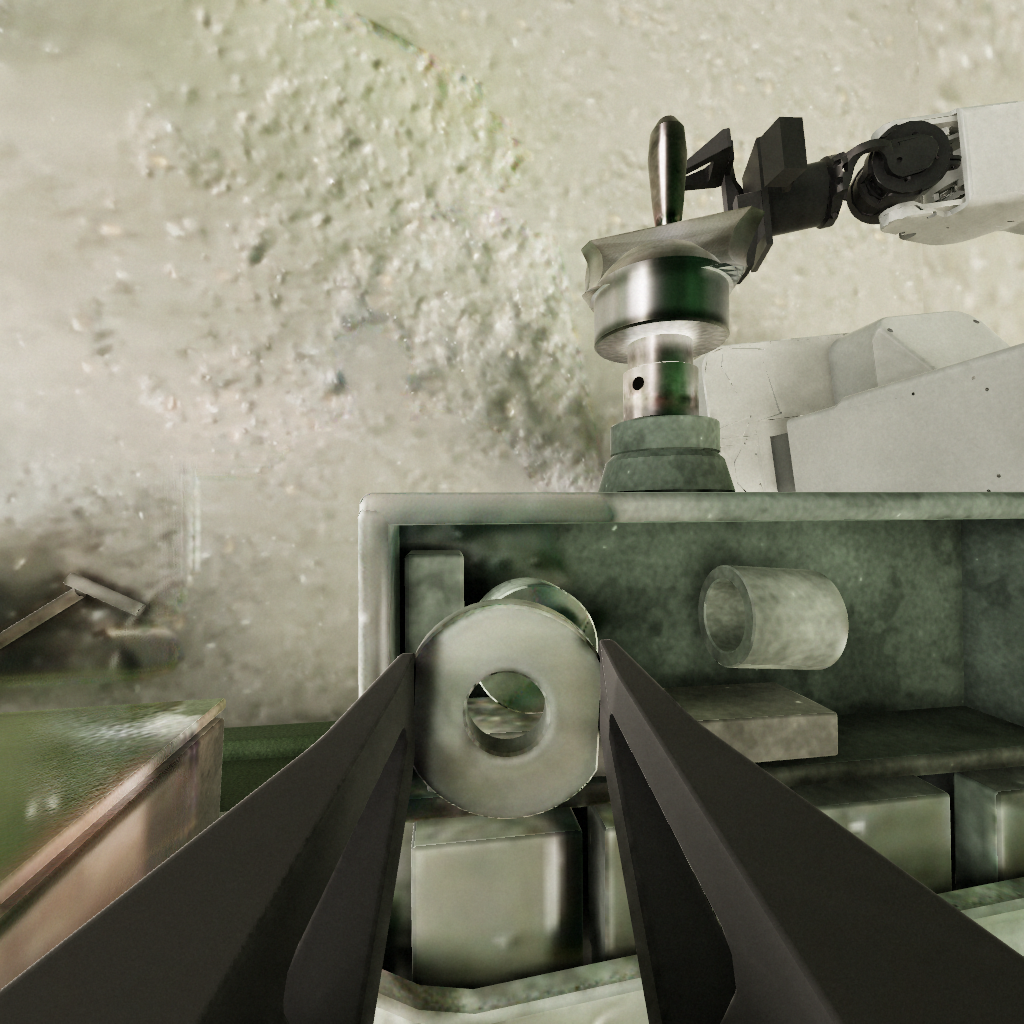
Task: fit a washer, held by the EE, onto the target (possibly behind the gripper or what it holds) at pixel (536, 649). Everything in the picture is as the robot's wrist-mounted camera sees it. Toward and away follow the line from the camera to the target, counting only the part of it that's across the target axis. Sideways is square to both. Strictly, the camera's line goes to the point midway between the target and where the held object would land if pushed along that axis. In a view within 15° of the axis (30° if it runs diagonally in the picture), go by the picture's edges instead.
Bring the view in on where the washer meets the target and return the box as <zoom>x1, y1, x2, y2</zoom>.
<zoom>250, 530, 670, 950</zoom>
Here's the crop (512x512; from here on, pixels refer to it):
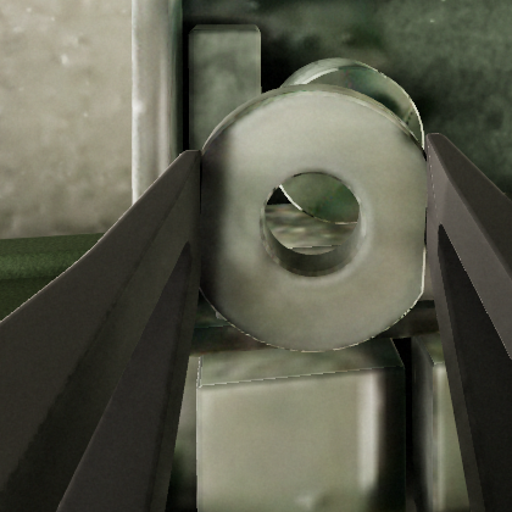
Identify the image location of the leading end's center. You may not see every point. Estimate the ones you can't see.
(312, 207)
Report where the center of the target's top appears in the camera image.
(348, 145)
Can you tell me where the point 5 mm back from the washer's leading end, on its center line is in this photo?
(312, 219)
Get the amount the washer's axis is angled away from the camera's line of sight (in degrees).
23
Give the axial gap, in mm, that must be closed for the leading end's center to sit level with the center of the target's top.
41.7 mm
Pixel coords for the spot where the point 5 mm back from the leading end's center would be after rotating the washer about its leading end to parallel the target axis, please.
(315, 217)
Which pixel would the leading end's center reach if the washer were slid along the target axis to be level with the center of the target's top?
(290, 147)
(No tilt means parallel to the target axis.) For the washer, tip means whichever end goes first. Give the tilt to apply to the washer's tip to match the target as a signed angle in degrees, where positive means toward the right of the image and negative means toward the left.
-8°
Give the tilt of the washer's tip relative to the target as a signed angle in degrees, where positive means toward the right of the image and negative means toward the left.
+8°
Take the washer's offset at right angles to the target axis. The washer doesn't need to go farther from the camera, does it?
Yes, it does.
